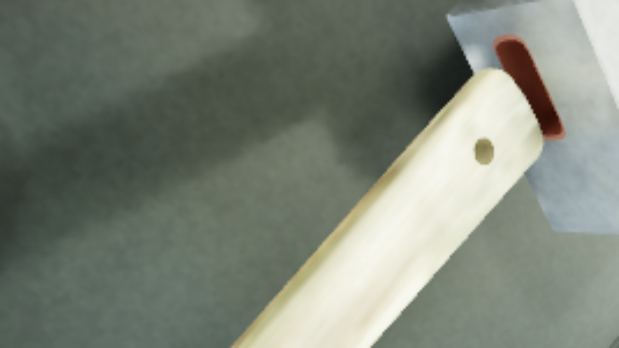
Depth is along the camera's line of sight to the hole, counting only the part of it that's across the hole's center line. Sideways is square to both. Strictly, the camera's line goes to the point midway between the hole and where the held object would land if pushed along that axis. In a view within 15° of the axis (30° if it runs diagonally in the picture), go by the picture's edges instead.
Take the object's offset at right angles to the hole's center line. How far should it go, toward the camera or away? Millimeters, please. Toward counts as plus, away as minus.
+2.3 mm
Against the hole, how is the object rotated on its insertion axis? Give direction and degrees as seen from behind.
Anticlockwise 6°
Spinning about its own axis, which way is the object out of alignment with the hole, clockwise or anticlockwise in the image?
It's out anticlockwise.
